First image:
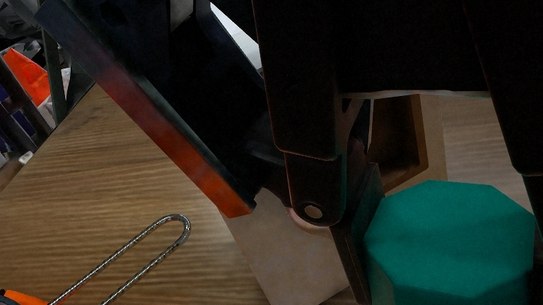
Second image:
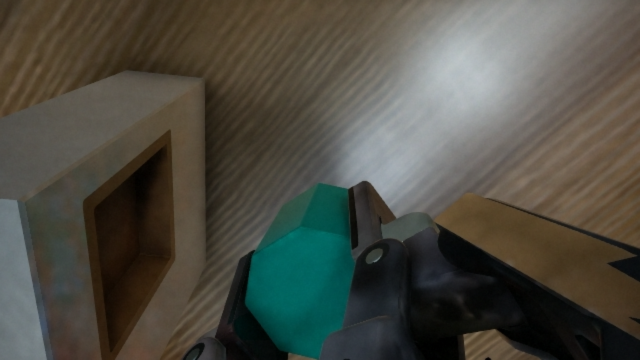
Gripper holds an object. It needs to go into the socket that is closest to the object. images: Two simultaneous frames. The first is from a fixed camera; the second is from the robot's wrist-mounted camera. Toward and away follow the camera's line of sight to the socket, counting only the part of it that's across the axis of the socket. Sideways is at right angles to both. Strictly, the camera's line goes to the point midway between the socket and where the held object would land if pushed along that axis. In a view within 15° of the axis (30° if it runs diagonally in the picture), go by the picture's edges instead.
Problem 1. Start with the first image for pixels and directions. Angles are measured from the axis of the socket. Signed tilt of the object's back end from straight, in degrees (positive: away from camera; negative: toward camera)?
-7°
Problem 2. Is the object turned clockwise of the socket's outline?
Yes.
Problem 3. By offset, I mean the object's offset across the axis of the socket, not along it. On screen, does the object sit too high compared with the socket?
No
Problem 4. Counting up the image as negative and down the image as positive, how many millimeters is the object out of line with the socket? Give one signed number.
+13 mm
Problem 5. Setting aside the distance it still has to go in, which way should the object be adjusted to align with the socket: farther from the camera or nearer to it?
Nearer
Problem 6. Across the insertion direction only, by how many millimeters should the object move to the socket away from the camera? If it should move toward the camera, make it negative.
-9 mm
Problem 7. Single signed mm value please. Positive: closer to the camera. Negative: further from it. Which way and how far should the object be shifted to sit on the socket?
9
